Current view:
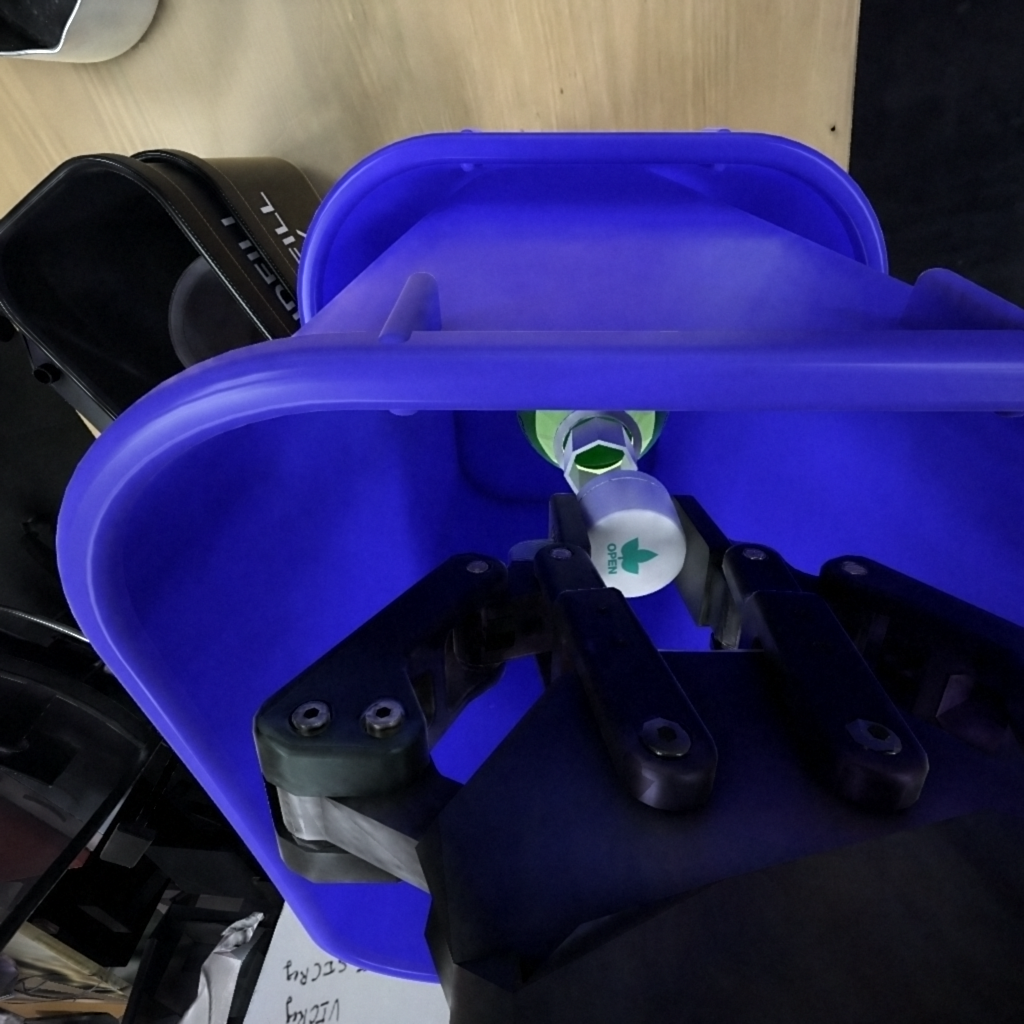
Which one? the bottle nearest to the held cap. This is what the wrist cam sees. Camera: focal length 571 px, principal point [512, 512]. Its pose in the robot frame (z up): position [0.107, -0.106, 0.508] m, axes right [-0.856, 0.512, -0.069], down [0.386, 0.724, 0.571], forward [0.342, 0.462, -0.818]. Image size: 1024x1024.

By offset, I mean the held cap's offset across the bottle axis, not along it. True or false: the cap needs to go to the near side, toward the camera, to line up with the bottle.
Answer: False

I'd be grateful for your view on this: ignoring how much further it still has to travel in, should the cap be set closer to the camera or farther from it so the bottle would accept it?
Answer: farther

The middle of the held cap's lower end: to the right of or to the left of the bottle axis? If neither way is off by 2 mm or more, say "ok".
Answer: right

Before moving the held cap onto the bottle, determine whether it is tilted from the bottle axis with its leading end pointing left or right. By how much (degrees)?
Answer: 3° left

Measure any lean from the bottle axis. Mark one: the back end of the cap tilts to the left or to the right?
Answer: right

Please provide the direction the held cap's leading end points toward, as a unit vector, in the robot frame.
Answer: [0.06, -0.01, -1.00]

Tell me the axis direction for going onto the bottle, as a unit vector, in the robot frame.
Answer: [0.00, 0.00, -1.00]

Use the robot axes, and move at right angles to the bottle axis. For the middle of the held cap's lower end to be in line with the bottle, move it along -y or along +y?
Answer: +y
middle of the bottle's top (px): [600, 472]
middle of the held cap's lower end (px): [620, 513]
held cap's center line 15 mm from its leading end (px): [628, 544]
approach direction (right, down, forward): [0.07, -0.57, 0.82]
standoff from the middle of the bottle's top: 28.8 mm
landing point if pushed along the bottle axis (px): [613, 464]
